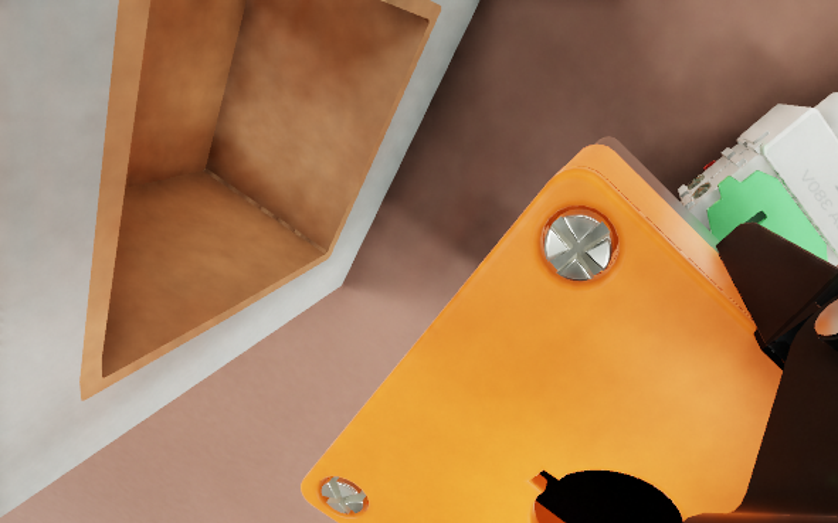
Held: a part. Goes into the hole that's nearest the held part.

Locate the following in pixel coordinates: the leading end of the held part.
x=471, y=281
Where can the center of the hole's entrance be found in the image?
x=285, y=175
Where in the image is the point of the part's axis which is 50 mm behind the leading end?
x=652, y=433
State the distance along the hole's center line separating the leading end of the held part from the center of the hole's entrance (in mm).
42.3 mm
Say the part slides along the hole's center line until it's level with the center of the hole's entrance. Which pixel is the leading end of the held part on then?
x=277, y=143
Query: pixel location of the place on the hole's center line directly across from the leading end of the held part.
x=461, y=298
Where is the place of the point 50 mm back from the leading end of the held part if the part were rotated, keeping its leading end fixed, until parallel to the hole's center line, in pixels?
x=666, y=420
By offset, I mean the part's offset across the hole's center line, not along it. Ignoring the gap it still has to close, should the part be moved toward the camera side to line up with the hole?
No
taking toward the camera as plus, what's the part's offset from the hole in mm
+8.9 mm
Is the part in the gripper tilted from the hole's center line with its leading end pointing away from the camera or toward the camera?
toward
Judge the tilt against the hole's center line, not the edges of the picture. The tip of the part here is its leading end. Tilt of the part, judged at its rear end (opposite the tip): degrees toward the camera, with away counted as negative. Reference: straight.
-2°
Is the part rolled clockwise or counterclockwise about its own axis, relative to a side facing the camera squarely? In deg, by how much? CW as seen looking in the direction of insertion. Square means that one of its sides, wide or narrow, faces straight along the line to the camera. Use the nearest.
counterclockwise, 28°
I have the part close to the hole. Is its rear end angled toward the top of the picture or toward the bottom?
Bottom
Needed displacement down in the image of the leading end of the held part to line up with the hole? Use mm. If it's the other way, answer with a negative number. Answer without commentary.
+4.0
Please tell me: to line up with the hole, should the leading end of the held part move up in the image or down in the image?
down
